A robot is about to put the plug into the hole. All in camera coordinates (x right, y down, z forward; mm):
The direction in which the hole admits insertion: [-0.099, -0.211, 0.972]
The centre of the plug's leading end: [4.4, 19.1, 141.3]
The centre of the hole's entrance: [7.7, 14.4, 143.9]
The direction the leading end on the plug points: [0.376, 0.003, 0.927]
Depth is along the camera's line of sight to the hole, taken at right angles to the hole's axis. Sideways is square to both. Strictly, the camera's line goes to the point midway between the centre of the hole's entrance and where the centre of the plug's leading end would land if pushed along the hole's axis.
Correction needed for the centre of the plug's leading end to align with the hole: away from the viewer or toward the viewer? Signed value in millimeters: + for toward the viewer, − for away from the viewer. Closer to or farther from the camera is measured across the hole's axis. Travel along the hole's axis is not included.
2.3
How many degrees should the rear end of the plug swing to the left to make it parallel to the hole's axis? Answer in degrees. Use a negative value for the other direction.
-21
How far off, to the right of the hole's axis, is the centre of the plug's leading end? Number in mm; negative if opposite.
-4.9
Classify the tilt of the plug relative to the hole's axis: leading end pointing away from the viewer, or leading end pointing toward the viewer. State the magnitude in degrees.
Away, 23°
